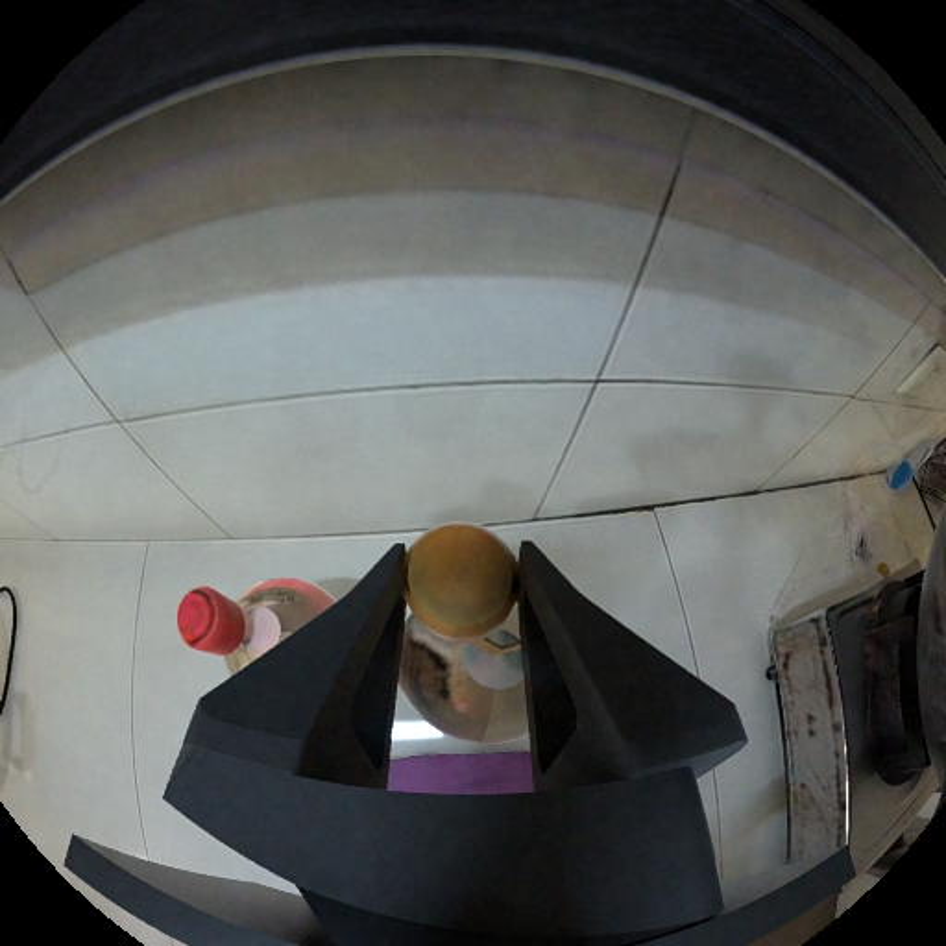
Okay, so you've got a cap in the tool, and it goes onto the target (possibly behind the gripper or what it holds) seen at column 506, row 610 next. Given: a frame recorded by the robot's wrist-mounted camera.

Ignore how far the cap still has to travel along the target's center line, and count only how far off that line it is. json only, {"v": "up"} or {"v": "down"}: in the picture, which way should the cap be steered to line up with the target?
{"v": "down"}
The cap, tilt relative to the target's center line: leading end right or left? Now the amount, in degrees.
0°
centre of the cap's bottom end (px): x=462, y=595
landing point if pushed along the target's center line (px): x=461, y=597
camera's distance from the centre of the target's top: 14.1 cm
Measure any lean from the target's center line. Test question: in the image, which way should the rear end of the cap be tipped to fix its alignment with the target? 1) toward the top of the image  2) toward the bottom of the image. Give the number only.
1
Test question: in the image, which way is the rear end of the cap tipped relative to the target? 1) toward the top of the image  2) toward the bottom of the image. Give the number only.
2
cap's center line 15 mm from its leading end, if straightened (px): x=464, y=583
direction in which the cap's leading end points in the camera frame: [-0.06, 0.48, 0.88]
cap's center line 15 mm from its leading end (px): x=464, y=585
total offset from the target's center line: 16 mm
